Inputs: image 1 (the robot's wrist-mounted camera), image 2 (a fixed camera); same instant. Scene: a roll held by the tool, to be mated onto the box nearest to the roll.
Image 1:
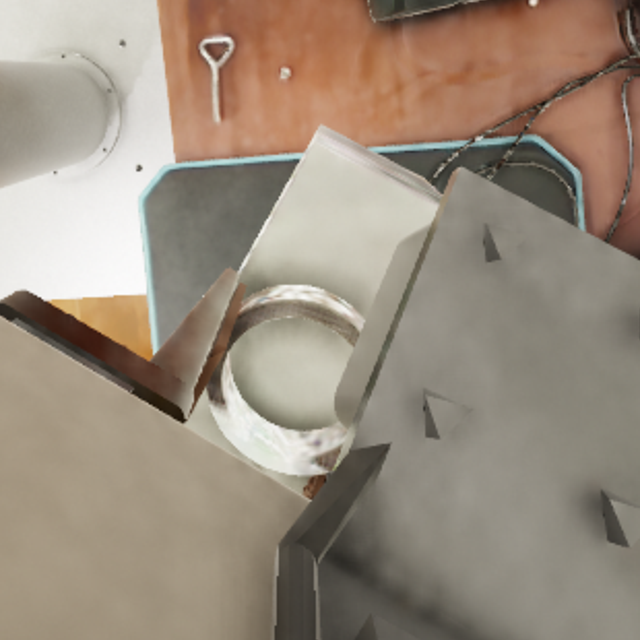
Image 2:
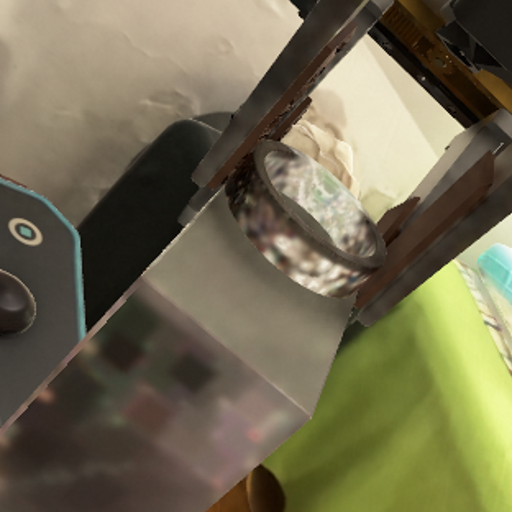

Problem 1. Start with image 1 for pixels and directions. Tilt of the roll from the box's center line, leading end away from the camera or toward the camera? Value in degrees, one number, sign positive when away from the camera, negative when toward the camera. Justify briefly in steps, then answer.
Leading end at [297, 365]
10 mm back along its center line: [294, 386]
If it were straight, that would be at [294, 385]
The difference has a component of 0.7 px away from the camera
At about 3.85 px/mm, that's 0.7 / 3.85 = 0.2 mm
Its tail end leans asin(0.2 / 10) = 1° that way, so its leading end points toward the camera
So: -1
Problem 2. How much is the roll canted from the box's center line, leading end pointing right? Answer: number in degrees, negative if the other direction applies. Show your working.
Leading end at [297, 365]
10 mm back along its center line: [294, 386]
If it were straight, that would be at [294, 385]
The difference has a component of 0.5 px right
At about 4.1 px/mm, that's 0.5 / 4.1 = 0.1 mm
Its tail end leans asin(0.1 / 10) = 1° that way, so its leading end points left
So: -1
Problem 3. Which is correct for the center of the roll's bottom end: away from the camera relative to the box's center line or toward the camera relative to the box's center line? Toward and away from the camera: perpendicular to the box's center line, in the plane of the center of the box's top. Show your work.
Image 1: leading end at [297, 365], box at [302, 337]
Image 2: leading end at [293, 233], box at [285, 256]
Let g be the gap along the axis, d the offset away from image 1's camera, and s the offset to the right in image 1
s ≈ -0.2 mm
In image 1 it looks 7.3 mm out along the axis: 0.42 g + 0.91 d = 7.3
In image 2 it looks 5.8 mm out along the axis: 0.9 g + 0.39 d - 0.19 s = 5.8
Solving: g = 3.7 mm, d = 6.3 mm
So: Away
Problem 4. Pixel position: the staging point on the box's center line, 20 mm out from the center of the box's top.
[296, 374]
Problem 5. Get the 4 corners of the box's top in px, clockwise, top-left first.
[312, 136], [476, 226], [294, 526], [148, 435]
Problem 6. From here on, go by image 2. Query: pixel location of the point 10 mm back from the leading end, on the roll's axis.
[318, 207]
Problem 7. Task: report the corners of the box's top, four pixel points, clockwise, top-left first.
[263, 142], [376, 246], [316, 420], [140, 272]
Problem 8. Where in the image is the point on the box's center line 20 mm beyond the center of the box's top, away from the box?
[336, 204]
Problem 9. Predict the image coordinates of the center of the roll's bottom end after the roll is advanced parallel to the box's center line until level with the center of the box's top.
[284, 242]
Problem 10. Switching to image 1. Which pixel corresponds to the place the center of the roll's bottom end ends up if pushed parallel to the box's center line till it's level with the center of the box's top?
[298, 359]
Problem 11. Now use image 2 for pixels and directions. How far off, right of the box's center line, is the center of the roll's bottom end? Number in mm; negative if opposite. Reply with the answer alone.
-2.6
